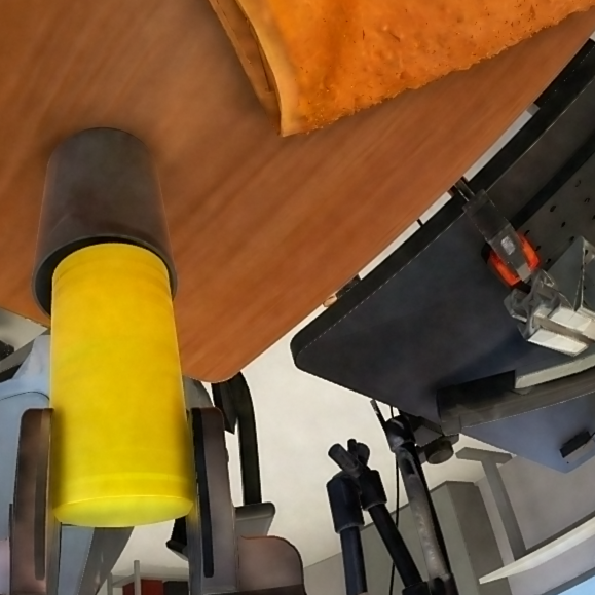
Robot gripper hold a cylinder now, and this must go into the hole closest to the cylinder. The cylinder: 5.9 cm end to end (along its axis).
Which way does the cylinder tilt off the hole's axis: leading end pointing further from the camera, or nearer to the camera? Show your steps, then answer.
If it were straight, the cylinder would be seen about 45° from end-on
It's seen about 53° from end-on
Its back end leans 53 - 45 = 8° further from the camera, so its leading end points nearer to the camera
Answer: nearer
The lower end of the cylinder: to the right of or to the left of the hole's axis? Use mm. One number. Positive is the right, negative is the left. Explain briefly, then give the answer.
Leading end at (110, 280), hole at (104, 289)
Gap along the axis ≈ 14.3 mm
Pushed straight in, it lands at (109, 243)
Its miss has a component of 6.0 px to the right
Scale that way ≈ 3.48 px/mm
Offset = 6.0 / 3.48 = 1.7 mm
Answer: 1.7
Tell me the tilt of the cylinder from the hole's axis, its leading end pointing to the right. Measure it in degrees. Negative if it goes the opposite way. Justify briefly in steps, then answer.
Leading end at (110, 280)
50 mm back along its center line: (120, 471)
If it were straight, that would be at (116, 460)
The difference has a component of 4.7 px to the right
At about 4.97 px/mm, that's 4.7 / 4.97 = 0.9 mm
Its back end leans asin(0.9 / 50) = 1° that way, so its leading end points to the left
Answer: -1
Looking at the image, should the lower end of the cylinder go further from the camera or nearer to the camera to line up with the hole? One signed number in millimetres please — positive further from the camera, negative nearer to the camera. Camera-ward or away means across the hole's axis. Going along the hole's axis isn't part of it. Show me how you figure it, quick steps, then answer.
Leading end at (110, 280), hole at (104, 289)
Gap along the axis ≈ 14.3 mm
Pushed straight in, it lands at (109, 243)
Its miss has a component of 45.7 px nearer to the camera
Scale that way ≈ 2.52 px/mm
Offset = 45.7 / 2.52 = 18.1 mm
Answer: 18.1
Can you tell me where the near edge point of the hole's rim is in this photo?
(102, 236)
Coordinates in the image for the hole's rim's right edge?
(173, 287)
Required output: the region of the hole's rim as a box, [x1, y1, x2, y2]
[35, 236, 173, 333]
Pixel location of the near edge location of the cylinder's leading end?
(109, 242)
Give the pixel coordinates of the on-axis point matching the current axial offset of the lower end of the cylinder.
(105, 326)
